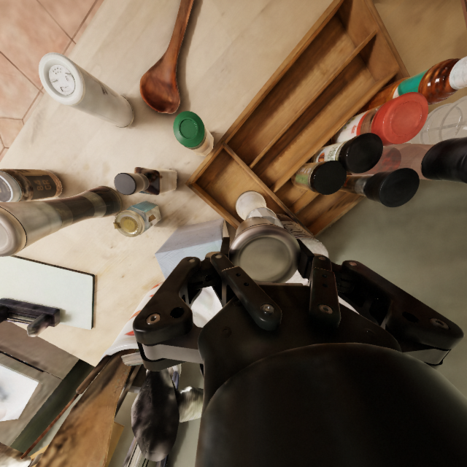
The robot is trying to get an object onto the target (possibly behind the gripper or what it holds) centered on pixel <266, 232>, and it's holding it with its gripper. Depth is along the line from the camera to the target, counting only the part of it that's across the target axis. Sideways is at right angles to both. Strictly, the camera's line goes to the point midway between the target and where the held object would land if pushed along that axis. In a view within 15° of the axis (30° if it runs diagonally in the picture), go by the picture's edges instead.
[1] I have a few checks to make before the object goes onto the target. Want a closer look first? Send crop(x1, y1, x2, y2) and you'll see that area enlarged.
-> crop(210, 180, 310, 280)
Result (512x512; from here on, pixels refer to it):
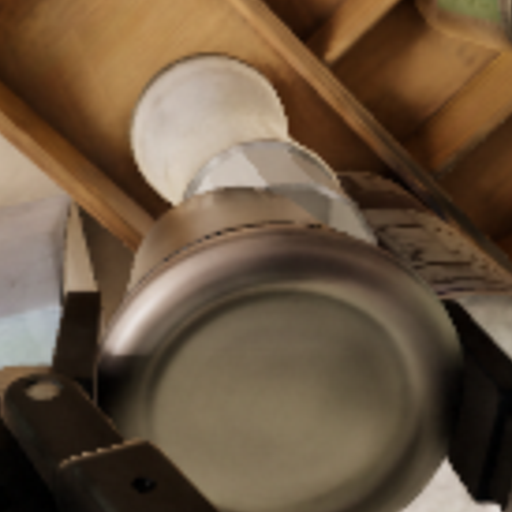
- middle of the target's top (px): (289, 267)
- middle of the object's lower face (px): (232, 283)
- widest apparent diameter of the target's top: 179 px
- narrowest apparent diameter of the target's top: 160 px
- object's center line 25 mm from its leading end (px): (248, 327)
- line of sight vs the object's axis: 23°
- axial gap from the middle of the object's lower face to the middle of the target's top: 3.9 mm
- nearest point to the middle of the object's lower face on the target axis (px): (293, 273)
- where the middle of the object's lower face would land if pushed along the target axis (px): (230, 277)
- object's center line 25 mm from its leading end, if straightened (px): (250, 327)
